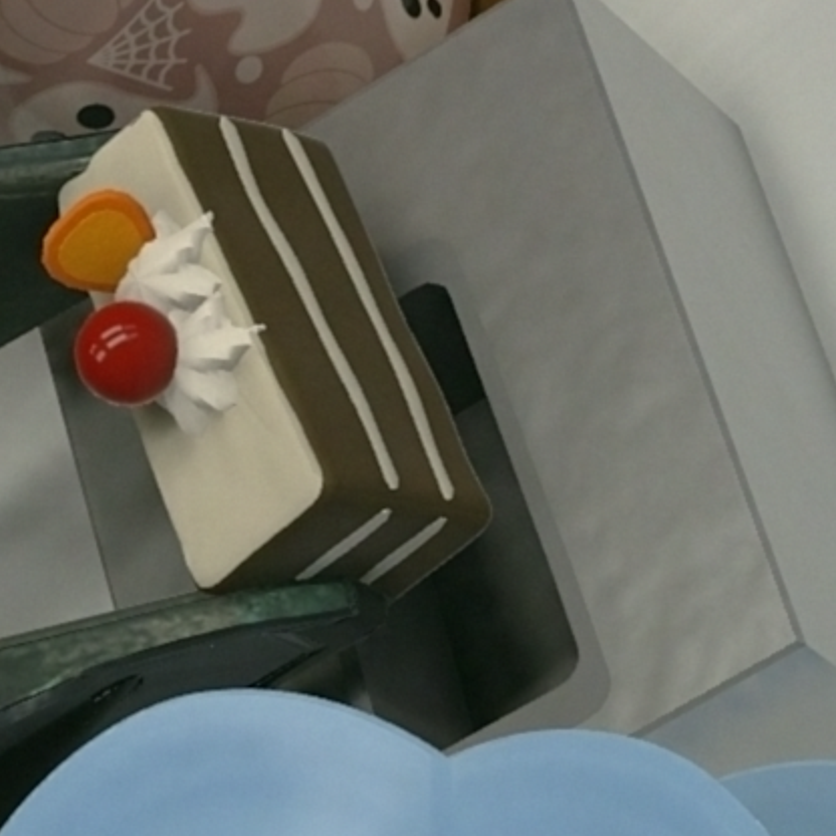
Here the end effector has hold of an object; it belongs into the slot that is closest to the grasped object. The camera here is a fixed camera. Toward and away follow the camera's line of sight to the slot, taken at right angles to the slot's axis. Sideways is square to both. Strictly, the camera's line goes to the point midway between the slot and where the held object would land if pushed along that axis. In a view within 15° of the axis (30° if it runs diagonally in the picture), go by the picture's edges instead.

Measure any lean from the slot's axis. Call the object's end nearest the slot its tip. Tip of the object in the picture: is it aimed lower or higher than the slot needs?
higher

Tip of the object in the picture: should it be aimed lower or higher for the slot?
lower

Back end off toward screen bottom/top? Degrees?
Toward screen bottom, 16.5°

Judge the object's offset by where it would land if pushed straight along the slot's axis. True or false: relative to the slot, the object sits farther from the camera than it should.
True

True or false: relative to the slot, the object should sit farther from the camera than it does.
False

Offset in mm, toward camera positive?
-17 mm

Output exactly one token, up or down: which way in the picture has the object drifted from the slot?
up

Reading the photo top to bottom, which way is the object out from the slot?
Toward the top
